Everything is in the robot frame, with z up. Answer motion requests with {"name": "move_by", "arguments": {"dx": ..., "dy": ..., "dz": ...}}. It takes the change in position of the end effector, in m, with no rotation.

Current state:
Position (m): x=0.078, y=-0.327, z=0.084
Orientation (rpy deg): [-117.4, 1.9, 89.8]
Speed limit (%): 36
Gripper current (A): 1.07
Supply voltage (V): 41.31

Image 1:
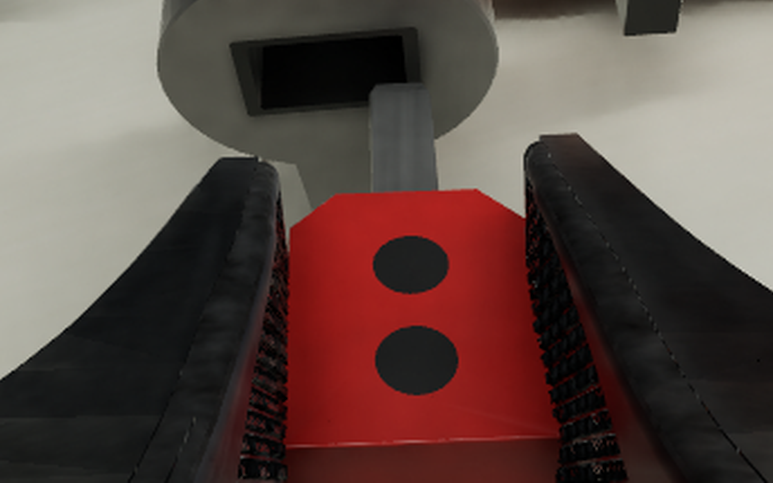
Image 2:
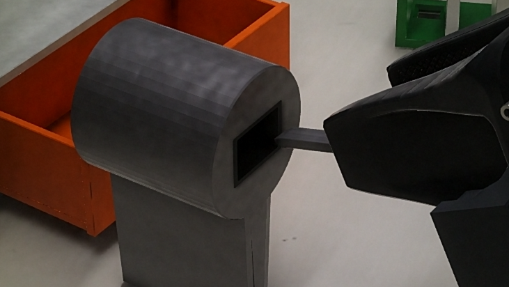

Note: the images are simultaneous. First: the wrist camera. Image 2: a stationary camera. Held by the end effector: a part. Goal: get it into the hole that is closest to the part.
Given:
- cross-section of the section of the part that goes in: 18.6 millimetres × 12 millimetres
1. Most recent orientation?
[-117.4, 1.9, 89.8]
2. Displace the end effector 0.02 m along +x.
{"name": "move_by", "arguments": {"dx": 0.020, "dy": 0.000, "dz": 0.000}}
